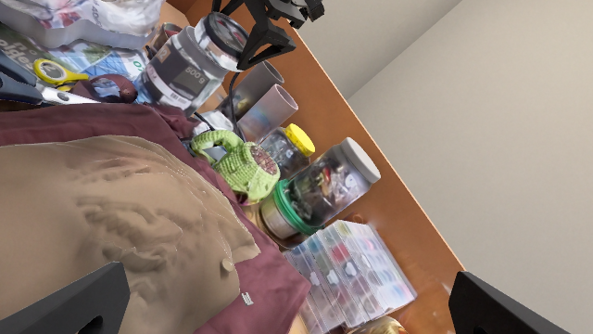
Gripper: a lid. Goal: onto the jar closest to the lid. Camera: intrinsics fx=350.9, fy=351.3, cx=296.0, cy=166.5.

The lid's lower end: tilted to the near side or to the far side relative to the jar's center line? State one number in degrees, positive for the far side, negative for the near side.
+13

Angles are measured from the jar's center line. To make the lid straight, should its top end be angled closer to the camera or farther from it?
It should be angled farther from the camera.

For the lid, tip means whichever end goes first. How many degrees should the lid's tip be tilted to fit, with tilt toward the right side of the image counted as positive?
-5°

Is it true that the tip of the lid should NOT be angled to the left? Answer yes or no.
no

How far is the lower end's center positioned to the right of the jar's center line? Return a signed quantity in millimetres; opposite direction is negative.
+12.4

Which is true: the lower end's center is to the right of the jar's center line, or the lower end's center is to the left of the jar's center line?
Right

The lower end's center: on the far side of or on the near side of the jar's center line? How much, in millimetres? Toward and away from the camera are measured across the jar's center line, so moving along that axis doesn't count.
Can't tell exactly from this view: probably between 19.0 mm to the near side and 3.0 mm to the far side. A closer look or another angle would help.
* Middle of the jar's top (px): (209, 47)
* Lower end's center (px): (221, 48)
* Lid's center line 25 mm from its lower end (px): (232, 35)
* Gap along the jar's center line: 13.4 mm
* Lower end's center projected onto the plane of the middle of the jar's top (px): (215, 55)
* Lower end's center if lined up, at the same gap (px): (215, 40)
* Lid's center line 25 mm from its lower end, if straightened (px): (234, 35)
